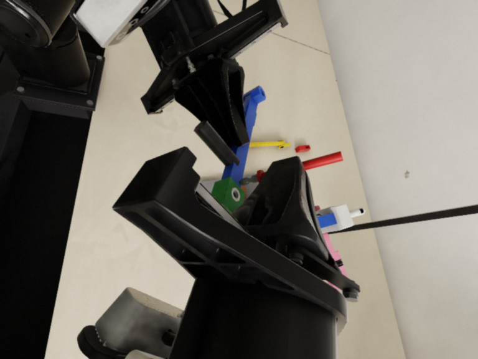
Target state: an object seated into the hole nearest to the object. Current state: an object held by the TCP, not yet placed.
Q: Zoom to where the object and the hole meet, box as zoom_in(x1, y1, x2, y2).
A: zoom_in(190, 140, 290, 240)
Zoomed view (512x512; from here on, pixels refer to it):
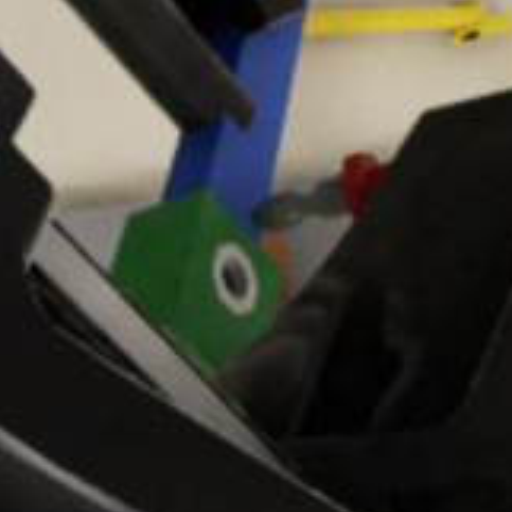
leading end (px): (255, 219)
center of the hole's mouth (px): (235, 278)
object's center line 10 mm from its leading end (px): (309, 205)
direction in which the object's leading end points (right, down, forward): [-0.84, 0.23, 0.49]
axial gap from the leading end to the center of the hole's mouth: 3.2 mm
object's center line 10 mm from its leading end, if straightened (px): (307, 203)
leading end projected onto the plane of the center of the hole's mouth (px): (239, 224)

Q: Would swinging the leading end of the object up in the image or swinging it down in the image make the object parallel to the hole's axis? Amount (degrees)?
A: 2 degrees down

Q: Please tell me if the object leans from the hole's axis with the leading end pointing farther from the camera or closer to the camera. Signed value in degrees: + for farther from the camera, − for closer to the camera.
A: -2

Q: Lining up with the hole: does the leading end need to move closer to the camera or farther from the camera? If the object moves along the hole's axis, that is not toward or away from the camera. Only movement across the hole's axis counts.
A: closer

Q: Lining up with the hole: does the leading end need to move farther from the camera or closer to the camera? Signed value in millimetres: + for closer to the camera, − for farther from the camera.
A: +5.5
